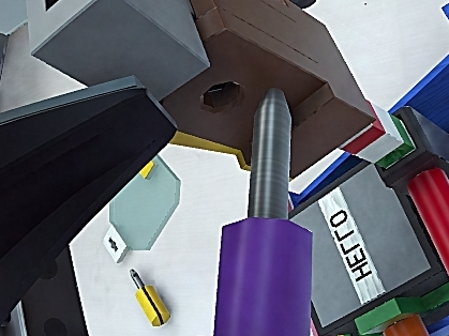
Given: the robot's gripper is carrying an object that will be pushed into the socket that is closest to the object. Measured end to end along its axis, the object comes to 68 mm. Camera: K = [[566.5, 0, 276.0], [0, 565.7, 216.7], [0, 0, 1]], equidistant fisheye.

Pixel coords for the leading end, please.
(274, 92)
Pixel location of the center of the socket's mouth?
(222, 97)
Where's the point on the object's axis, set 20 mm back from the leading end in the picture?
(269, 183)
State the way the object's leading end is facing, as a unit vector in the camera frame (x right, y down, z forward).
[0.04, -0.91, 0.41]
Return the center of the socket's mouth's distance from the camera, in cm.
11.1 cm
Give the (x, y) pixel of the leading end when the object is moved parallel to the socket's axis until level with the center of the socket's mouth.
(270, 84)
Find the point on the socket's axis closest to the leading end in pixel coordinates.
(225, 106)
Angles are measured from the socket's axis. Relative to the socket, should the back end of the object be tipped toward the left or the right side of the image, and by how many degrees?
Toward the right side, 21 degrees
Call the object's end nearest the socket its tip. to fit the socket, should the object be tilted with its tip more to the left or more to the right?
left
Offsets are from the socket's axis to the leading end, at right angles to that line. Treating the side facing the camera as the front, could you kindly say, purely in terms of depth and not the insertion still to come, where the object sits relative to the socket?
Behind it
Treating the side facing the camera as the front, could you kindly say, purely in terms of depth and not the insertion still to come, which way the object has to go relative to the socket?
Toward the front
